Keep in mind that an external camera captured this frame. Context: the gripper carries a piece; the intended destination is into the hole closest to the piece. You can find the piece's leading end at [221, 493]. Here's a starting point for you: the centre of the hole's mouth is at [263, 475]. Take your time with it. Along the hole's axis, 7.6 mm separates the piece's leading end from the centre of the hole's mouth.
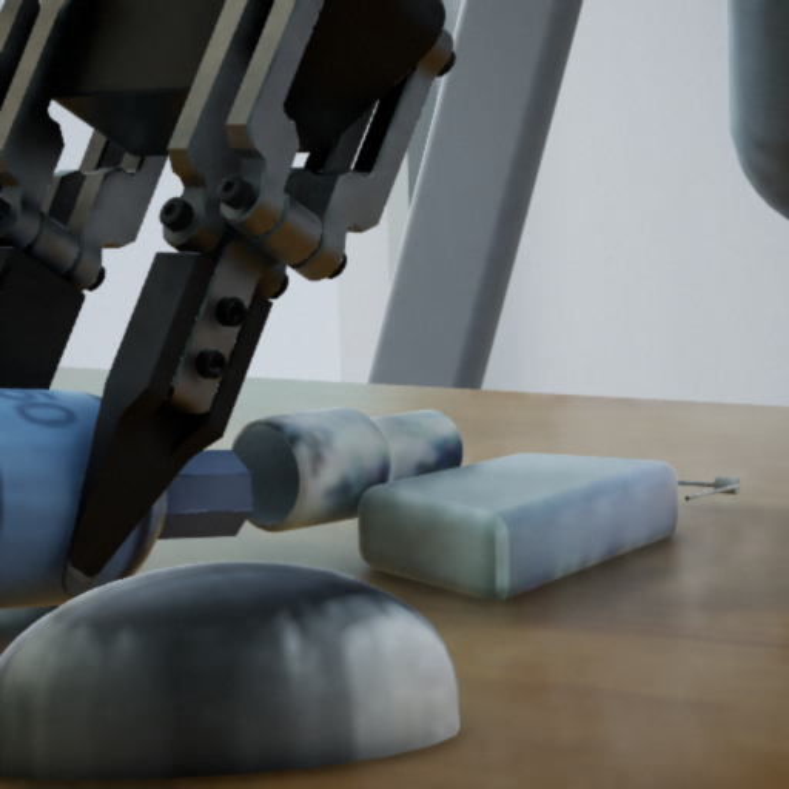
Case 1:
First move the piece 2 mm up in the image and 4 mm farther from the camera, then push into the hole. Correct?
Not yet. That move goes the wrong way. Swing the piece's back end 6 degrees down in the image, pivoting on its leading end. Move the piece 2 mm up in the image and 4 mm closer to the camera. Then push it straight in.
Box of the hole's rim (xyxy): [229, 426, 299, 524]
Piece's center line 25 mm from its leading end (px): [123, 496]
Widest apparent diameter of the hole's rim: 100 px
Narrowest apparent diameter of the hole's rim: 68 px
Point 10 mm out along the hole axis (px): [226, 481]
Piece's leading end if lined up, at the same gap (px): [235, 480]
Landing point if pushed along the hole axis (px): [250, 489]
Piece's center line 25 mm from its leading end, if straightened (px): [122, 509]
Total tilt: 6 degrees
